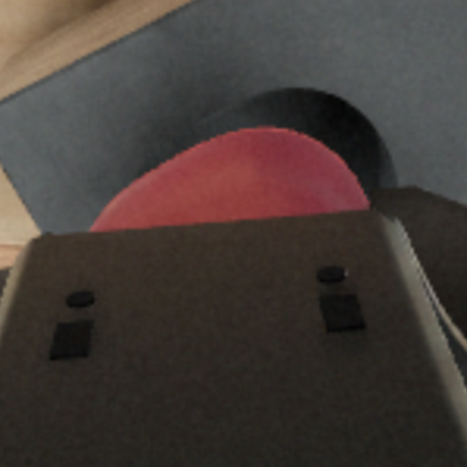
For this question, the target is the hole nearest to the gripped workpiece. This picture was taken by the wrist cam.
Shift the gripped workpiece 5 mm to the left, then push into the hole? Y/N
No. That move goes the wrong way. Shift the gripped workpiece 5 mm to the right. Then push it straight in.

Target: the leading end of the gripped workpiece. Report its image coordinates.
[237, 275]

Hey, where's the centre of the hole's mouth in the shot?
[268, 228]

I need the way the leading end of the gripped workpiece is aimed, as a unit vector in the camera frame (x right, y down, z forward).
[-0.01, -0.37, 0.93]

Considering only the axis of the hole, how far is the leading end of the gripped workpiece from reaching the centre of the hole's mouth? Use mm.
18 mm

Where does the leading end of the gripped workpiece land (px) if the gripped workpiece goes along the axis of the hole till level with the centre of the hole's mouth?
[235, 231]

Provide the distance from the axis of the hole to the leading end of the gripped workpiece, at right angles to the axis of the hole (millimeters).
5
